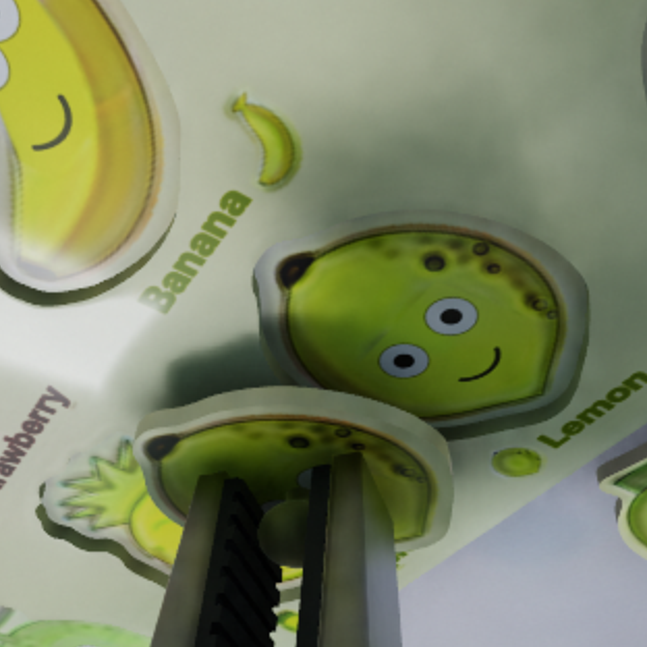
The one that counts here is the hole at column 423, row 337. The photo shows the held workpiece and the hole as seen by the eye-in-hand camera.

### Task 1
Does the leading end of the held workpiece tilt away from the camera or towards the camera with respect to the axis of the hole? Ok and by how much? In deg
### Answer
towards, 4.9 degrees
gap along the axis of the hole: 9.9 mm
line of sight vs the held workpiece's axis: 59.6 degrees
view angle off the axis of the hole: 45.8 degrees

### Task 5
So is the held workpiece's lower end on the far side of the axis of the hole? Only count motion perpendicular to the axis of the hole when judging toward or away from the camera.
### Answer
yes

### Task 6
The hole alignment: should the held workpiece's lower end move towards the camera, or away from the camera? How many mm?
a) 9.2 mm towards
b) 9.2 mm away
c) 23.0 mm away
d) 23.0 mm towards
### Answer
d
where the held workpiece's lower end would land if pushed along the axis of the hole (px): (305, 429)
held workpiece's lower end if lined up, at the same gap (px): (426, 385)
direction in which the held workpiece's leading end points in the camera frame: [0.00, -0.75, 0.66]
